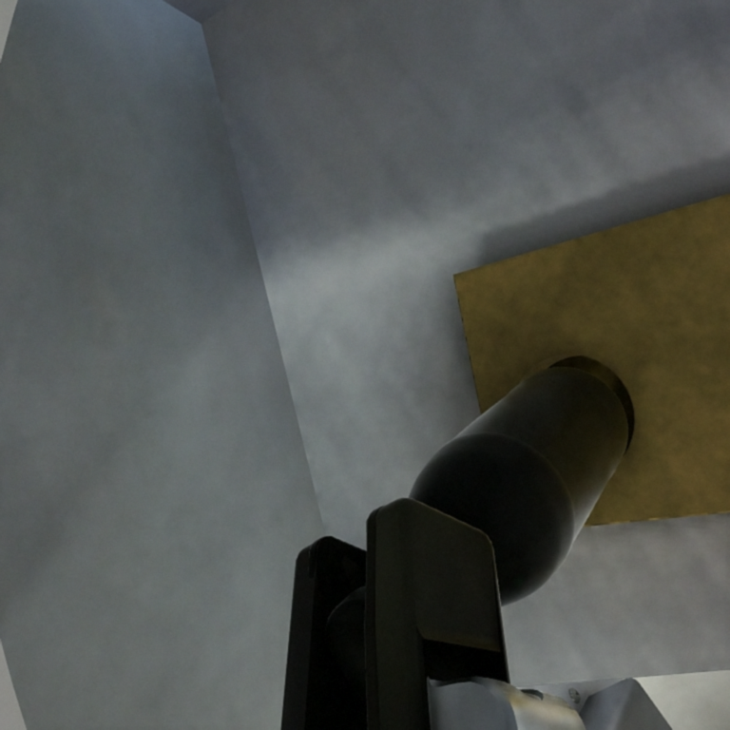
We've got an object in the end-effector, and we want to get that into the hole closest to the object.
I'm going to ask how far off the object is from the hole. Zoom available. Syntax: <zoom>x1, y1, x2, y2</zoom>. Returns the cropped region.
<zoom>420, 290, 730, 600</zoom>
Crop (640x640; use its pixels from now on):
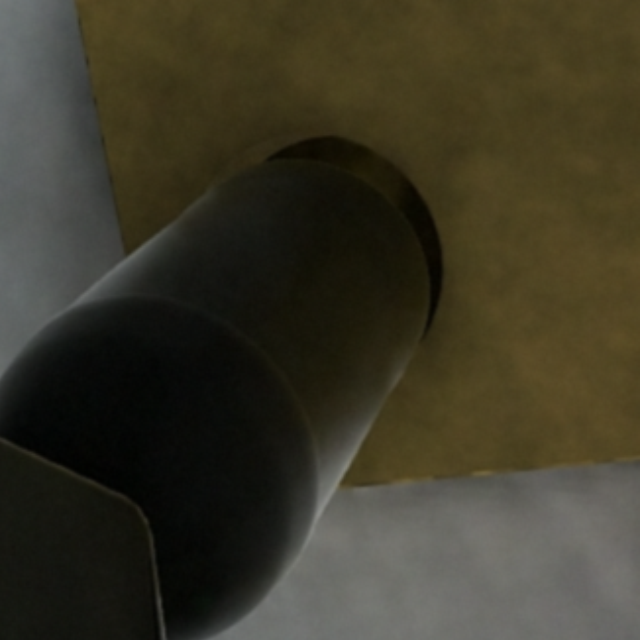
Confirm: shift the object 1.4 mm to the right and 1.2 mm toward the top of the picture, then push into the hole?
Not yet. That move goes the wrong way. Tilt the object's back end 14 degrees toward the top of the picture, pivoting on its leading end. Shift the object 1.4 mm to the left and 1.2 mm toward the top of the picture. Then guide it straight in.
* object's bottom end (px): [304, 276]
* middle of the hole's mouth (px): [309, 262]
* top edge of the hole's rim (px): [308, 133]
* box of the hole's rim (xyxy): [186, 133, 442, 392]
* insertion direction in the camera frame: [0.49, 0.00, 0.87]
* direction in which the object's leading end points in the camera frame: [0.50, -0.24, 0.83]
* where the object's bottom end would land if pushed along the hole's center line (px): [319, 271]
